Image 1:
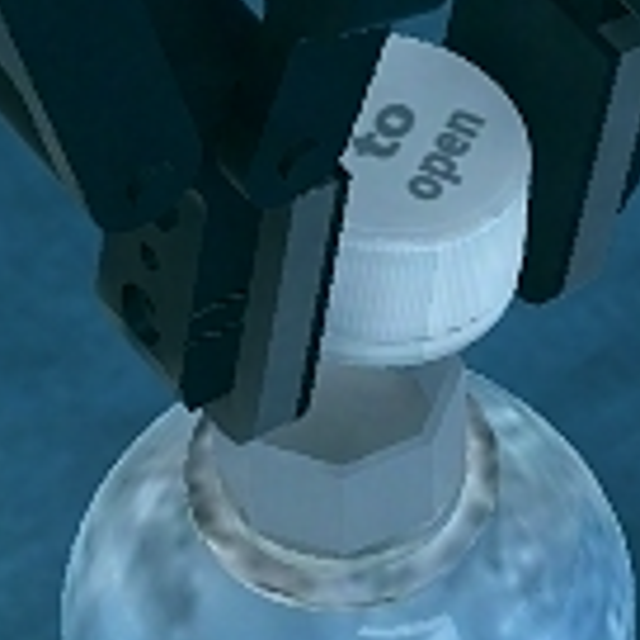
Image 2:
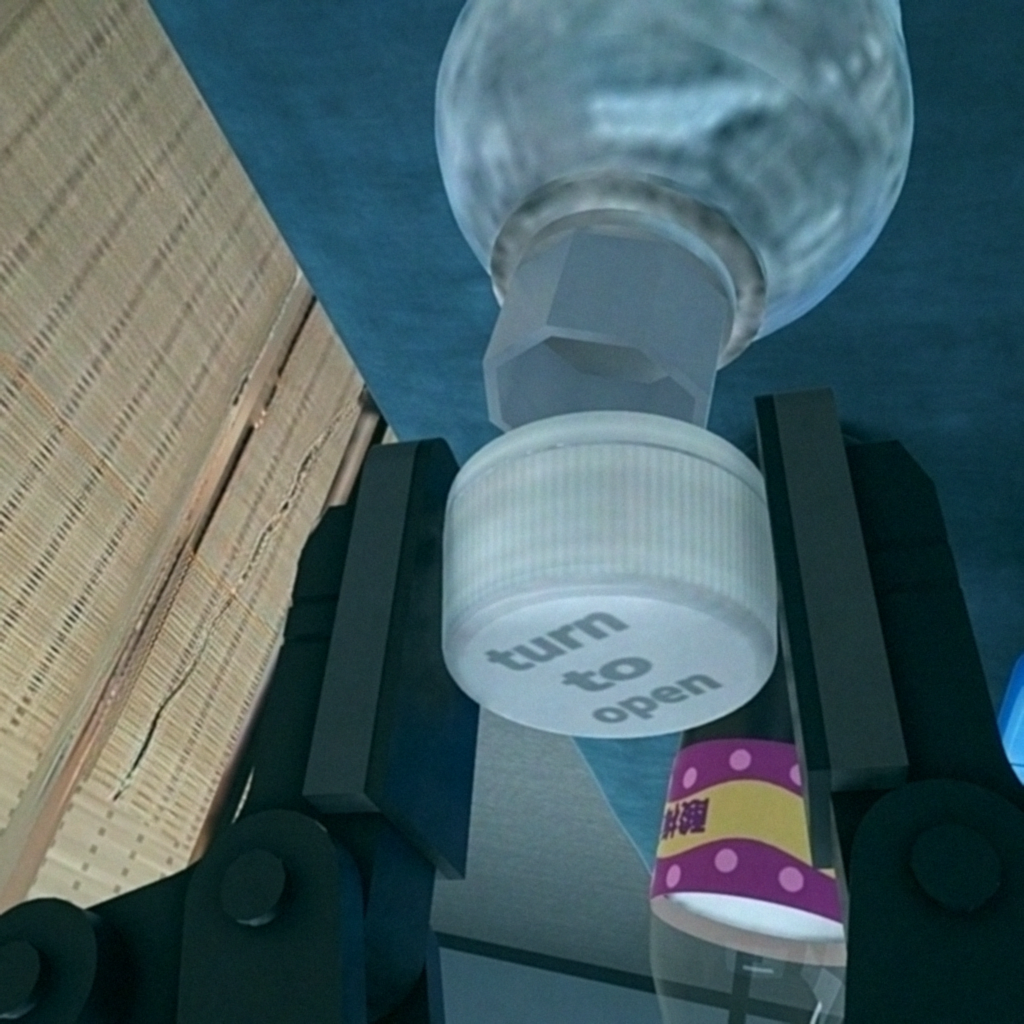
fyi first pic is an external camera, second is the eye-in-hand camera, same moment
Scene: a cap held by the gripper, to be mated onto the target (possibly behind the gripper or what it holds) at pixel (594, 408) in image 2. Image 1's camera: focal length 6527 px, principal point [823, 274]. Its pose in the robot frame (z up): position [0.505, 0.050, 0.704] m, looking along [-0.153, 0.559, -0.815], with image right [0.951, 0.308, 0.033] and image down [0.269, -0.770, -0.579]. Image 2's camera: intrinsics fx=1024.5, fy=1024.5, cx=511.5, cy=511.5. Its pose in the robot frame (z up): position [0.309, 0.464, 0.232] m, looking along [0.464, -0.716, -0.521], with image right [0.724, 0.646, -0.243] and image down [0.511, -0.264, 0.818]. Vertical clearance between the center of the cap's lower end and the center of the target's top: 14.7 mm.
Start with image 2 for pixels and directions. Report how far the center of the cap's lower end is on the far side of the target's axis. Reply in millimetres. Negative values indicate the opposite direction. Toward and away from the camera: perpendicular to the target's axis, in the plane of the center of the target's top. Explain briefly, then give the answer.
Image 2: leading end at [606, 517], target at [594, 408]
Image 1: leading end at [362, 252], target at [336, 369]
Let g be the gap along the axis, d the offset away from image 2's camera, and s the offset to the right in image 2
s ≈ 3.9 mm
In image 2 it looks 9.9 mm out along the axis: 0.79 g + 0.62 d - 0.01 s = 9.9
In image 1 it looks 11.3 mm out along the axis: 0.57 g - 0.8 d + 0.21 s = 11.3
Solving: g = 14.7 mm, d = -2.7 mm
Final answer: -2.7

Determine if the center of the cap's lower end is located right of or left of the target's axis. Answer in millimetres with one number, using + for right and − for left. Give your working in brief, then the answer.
Leading end at [606, 517], target at [594, 408]
Gap along the axis ≈ 14.7 mm
Pushed straight on, it lands at [634, 401]
Its miss has a component of 37.3 px right
Scale that way ≈ 9.5 px/mm
Offset = 37.3 / 9.5 = 3.9 mm
Final answer: 3.9

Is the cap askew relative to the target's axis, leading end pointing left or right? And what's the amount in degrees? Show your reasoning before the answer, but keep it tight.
Leading end at [606, 517]
10 mm back along its center line: [606, 605]
If it were straight, that would be at [585, 607]
The difference has a component of 20.1 px right
At about 11.0 px/mm, that's 20.1 / 11.0 = 1.8 mm
Its tail end leans asin(1.8 / 10) = 10° that way, so its leading end points left
Final answer: Left, 10 degrees

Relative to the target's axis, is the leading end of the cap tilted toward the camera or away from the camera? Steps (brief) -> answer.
If it were straight, the cap would be seen about 58° from end-on
It's seen about 53° from end-on
Its tail end leans 58 - 53 = 5° toward the camera, so its leading end points away from the camera
Final answer: Away
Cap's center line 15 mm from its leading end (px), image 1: [381, 145]
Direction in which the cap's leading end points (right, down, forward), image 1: [-0.17, 0.68, 0.71]
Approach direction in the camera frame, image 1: [-0.03, 0.58, 0.81]
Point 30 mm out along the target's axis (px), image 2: [528, 659]
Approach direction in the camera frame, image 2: [0.24, -0.82, 0.52]
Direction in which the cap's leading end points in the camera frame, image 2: [0.06, -0.80, 0.60]
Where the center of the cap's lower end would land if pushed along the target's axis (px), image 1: [366, 337]

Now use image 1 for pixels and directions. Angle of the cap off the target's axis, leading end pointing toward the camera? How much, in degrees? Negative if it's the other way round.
8
